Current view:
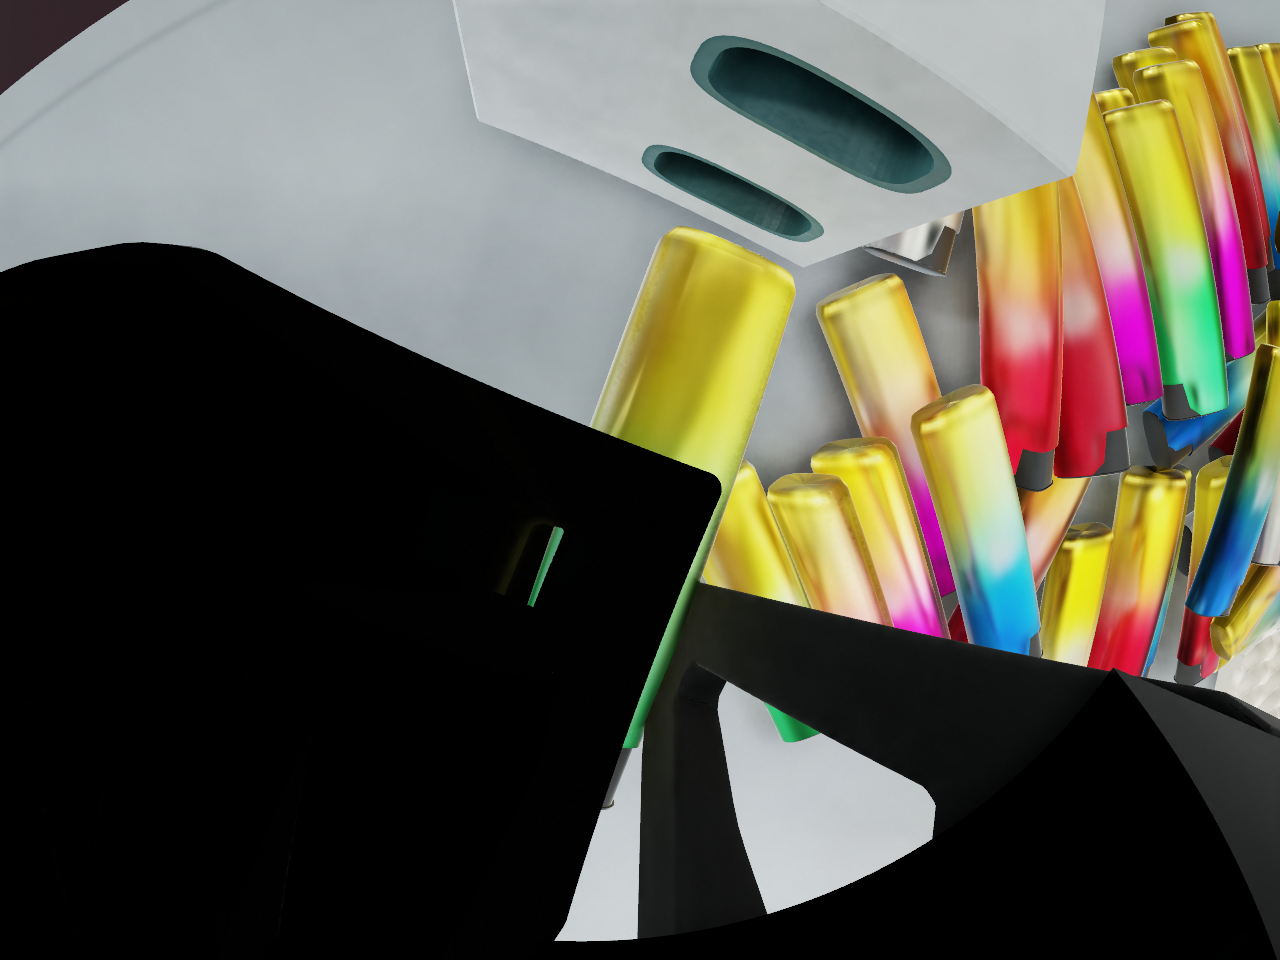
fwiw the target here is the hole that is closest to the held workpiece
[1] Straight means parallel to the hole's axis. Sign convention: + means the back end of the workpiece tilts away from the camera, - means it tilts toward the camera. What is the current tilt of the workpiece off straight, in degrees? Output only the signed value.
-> -7

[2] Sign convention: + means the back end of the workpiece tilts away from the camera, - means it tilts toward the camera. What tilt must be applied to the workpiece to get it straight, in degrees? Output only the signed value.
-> +7

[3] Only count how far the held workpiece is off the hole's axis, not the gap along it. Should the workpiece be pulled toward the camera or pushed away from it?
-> pulled

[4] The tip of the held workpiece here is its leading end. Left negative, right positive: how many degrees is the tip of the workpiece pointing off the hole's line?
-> -4°

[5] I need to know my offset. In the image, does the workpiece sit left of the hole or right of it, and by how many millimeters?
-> Right of it, 3.3 mm

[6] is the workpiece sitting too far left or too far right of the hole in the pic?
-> too far right

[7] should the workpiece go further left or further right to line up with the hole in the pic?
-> further left
